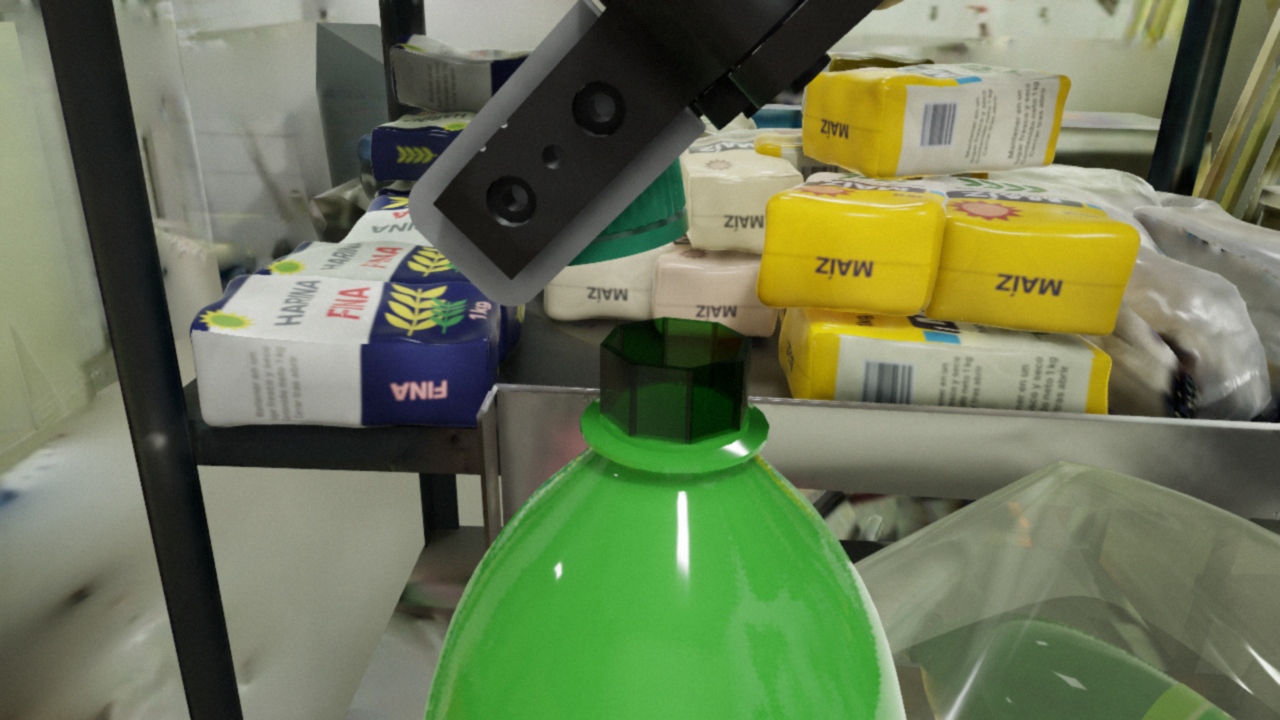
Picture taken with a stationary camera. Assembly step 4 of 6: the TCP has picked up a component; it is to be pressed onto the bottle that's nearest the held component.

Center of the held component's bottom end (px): (592, 240)
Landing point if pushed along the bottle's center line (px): (592, 340)
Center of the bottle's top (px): (677, 341)
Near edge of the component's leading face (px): (586, 264)
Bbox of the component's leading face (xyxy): [496, 217, 688, 268]
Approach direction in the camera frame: [-0.02, 0.93, 0.37]
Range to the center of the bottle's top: 14.4 cm

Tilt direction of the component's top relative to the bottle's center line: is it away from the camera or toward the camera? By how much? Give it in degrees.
Away, 1 degree

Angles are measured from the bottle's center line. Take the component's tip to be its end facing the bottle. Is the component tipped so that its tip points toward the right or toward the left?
Its tip points toward the right.

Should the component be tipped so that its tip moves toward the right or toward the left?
Its tip should move toward the left.
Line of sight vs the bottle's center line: 69 degrees
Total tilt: 9 degrees
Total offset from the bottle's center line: 14.3 mm
